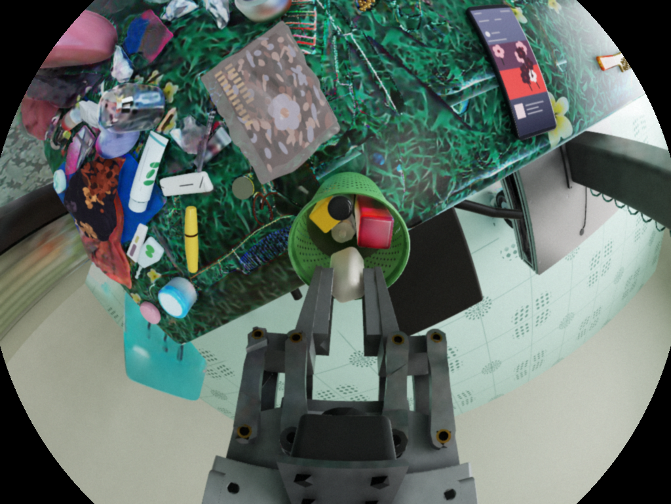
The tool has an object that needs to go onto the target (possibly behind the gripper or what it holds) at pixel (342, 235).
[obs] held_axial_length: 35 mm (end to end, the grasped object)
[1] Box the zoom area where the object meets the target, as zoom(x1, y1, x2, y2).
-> zoom(300, 200, 400, 300)
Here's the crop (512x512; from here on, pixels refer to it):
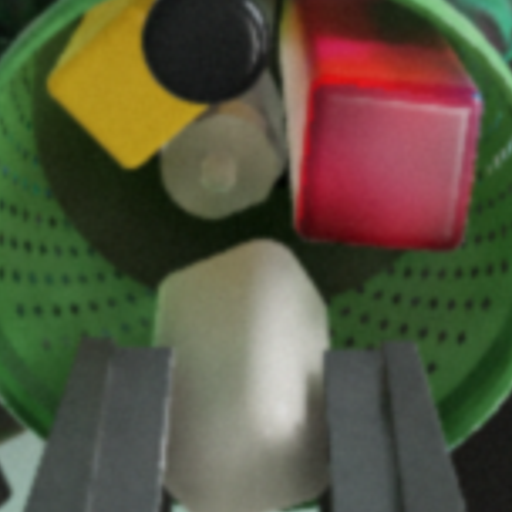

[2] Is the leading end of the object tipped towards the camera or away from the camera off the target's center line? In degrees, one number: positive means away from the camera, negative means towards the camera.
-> -13

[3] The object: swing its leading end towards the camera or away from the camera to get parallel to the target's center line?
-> Away

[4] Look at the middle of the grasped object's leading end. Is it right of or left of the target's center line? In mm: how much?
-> 5 mm right

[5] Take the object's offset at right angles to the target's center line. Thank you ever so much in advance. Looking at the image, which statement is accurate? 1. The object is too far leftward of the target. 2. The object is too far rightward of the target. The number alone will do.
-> 2

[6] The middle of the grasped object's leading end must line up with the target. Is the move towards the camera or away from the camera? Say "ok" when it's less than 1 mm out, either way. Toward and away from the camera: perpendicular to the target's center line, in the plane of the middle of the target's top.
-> Towards

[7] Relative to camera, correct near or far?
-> Near
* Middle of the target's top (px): (218, 180)
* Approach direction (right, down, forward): [0.05, -0.46, 0.89]
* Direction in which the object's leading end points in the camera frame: [0.04, -0.64, 0.77]
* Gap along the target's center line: 37 mm
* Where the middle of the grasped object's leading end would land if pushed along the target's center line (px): (244, 201)
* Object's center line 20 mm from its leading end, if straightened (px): (242, 376)
